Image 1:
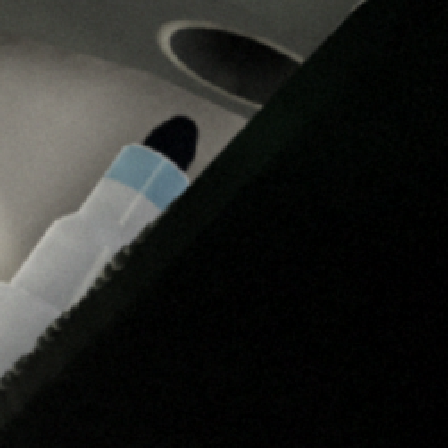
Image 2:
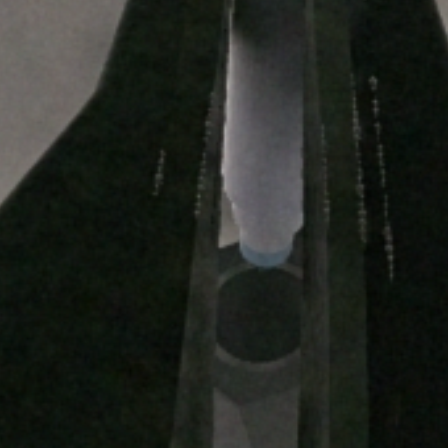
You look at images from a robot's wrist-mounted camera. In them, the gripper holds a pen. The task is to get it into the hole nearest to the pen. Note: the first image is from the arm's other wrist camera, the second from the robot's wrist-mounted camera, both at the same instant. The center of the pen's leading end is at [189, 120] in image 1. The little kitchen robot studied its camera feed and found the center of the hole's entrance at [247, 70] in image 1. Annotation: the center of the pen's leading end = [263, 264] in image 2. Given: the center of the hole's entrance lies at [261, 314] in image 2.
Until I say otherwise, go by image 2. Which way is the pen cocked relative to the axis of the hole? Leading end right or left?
Left

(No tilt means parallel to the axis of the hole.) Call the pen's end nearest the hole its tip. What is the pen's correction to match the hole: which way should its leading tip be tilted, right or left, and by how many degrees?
Right, 10 degrees

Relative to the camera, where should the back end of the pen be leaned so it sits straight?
Away from the camera

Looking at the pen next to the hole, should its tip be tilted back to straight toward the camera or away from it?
Its tip should be tilted back toward the camera.
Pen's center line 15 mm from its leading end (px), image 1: [61, 308]
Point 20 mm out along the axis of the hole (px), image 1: [118, 360]
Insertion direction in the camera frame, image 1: [0.42, -0.89, 0.15]
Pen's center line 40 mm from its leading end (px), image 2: [288, 23]
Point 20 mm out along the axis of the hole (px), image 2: [232, 211]
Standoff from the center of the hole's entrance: 3.6 mm
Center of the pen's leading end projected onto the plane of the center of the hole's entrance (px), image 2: [268, 281]
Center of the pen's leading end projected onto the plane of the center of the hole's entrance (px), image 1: [210, 72]
